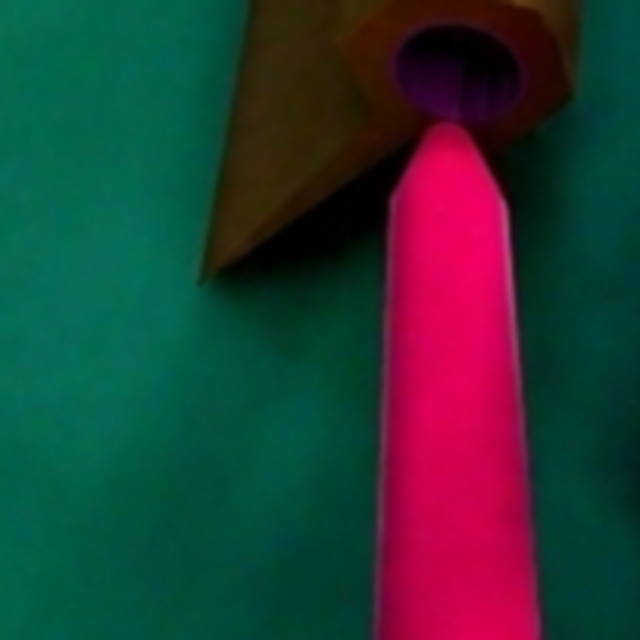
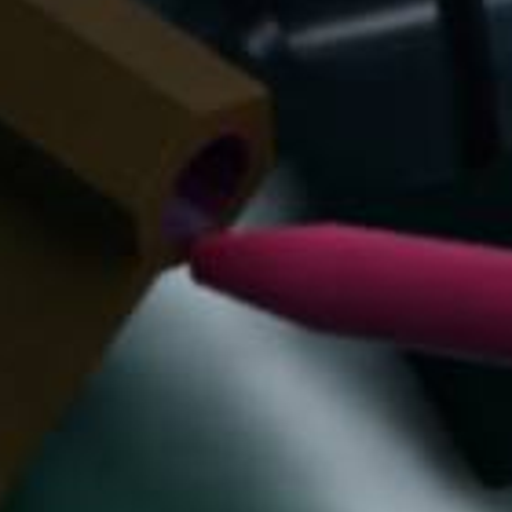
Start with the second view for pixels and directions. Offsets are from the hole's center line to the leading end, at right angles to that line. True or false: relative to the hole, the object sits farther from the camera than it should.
True
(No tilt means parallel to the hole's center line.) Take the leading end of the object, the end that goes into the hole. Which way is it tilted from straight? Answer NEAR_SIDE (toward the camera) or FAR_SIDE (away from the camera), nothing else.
FAR_SIDE
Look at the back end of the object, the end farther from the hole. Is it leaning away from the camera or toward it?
Toward it
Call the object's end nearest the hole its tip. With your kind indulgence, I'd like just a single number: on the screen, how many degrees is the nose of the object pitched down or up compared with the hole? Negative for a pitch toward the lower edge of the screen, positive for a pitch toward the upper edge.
-21°
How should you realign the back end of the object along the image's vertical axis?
Tilt it down
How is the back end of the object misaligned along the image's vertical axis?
Tilted up
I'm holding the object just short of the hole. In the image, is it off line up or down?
down
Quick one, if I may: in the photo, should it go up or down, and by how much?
Up, 5 mm
